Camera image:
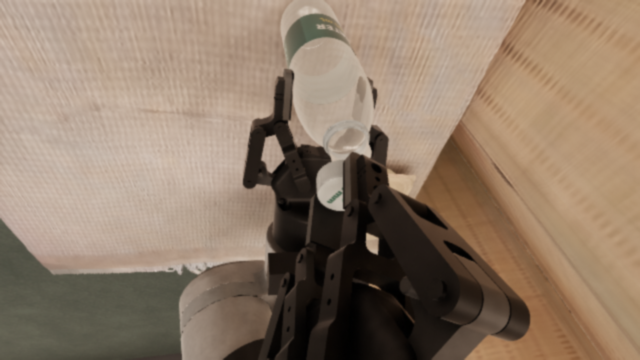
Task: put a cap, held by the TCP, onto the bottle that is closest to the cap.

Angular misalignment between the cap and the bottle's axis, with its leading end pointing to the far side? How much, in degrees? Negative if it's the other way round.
3

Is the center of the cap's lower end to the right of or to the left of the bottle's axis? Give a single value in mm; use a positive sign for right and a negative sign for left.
-9.1

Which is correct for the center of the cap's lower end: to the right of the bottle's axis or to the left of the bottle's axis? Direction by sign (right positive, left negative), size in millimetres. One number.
-9.1

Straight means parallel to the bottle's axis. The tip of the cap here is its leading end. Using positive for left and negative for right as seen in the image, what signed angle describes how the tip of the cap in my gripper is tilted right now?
-8°

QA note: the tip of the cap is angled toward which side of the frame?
Right
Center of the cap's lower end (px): (342, 178)
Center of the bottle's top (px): (351, 156)
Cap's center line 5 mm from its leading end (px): (342, 184)
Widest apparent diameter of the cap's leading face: 52 px
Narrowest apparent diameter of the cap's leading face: 37 px
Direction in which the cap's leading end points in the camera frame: [0.01, -0.72, 0.70]
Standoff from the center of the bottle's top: 19.1 mm
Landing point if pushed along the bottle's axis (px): (336, 157)
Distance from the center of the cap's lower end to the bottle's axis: 9.6 mm
